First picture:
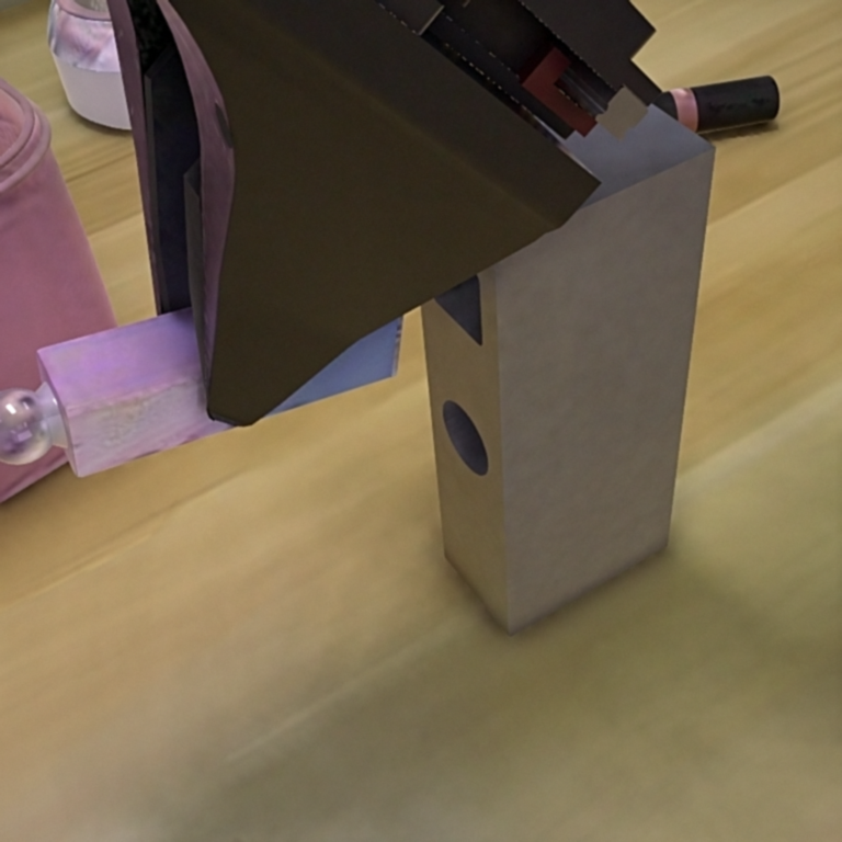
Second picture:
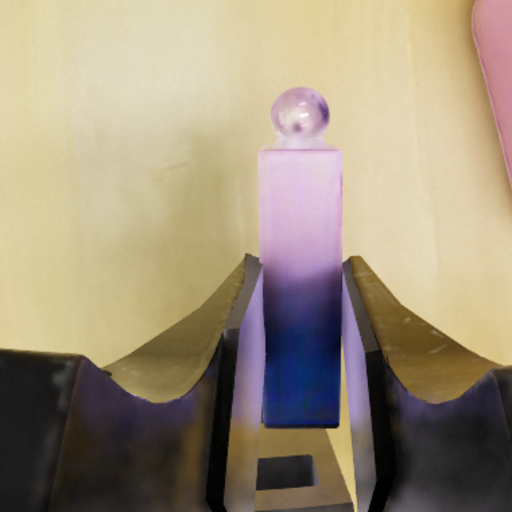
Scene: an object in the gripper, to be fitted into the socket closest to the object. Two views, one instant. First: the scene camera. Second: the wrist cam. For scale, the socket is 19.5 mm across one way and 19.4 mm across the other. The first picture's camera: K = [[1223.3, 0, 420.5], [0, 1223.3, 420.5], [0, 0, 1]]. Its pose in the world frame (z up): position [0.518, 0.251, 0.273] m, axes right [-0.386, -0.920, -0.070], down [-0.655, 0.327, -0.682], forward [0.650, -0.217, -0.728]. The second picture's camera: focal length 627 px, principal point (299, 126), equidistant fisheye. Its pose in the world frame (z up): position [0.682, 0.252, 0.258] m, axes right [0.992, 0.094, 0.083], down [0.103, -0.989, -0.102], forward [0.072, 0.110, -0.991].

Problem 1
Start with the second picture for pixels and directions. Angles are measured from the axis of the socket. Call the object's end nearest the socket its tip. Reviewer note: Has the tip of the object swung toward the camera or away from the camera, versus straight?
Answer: The tip has swung 8° away from the camera.
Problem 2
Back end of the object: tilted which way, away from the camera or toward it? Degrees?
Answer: Toward the camera, 8°
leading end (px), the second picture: (301, 412)
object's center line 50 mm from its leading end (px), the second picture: (300, 224)
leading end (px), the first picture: (380, 317)
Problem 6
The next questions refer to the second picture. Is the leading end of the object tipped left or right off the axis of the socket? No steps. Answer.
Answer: left
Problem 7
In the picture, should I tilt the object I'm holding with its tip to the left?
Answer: No
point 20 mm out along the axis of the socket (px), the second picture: (271, 400)
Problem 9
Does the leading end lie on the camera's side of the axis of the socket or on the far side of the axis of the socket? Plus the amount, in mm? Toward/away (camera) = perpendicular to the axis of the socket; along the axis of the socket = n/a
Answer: far side, 6 mm
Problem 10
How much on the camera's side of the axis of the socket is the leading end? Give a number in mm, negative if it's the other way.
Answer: -6
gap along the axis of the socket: 14 mm
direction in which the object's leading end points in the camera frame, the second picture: [0.01, 1.00, 0.04]
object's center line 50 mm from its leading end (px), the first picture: (150, 386)
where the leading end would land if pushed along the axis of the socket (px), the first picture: (437, 291)
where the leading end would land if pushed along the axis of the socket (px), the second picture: (304, 460)
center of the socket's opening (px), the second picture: (277, 472)
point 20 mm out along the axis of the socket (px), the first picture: (370, 327)
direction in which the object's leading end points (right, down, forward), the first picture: [0.87, -0.30, 0.39]
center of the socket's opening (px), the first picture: (454, 287)
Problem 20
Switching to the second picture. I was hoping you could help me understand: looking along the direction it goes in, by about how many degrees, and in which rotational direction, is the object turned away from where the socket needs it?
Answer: 5° clockwise
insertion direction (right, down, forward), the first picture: [0.85, -0.42, 0.32]
